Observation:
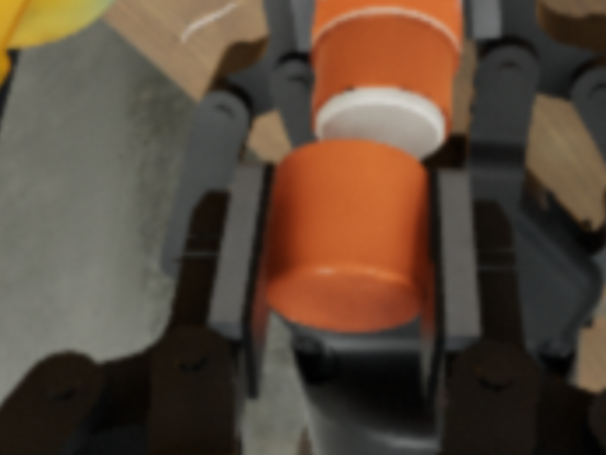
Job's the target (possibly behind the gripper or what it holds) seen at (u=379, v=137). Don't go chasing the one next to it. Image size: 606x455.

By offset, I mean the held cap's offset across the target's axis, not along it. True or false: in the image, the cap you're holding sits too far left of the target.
True
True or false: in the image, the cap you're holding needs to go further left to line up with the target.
False
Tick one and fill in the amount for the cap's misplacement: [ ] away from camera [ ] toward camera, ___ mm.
Away from camera, 4.6 mm
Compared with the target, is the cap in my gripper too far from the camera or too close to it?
It's too far from the camera.
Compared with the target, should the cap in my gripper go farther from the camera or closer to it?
It should go closer to the camera.
